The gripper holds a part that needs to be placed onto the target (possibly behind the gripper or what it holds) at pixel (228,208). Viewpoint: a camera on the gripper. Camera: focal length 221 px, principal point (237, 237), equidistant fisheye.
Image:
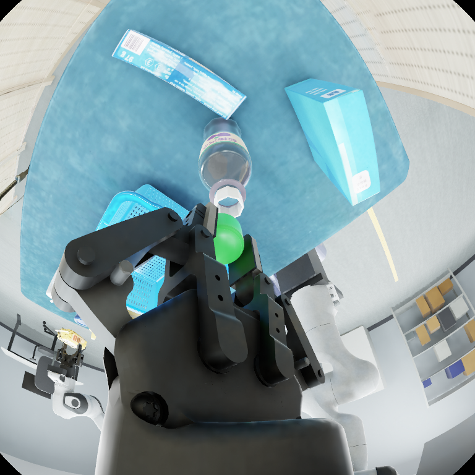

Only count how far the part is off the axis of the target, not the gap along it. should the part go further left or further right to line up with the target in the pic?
further right
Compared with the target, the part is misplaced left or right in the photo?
Left
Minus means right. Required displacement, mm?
-8.1 mm
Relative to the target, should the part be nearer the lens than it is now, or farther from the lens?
Farther
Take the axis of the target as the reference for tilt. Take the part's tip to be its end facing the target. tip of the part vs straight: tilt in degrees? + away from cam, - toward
+12°
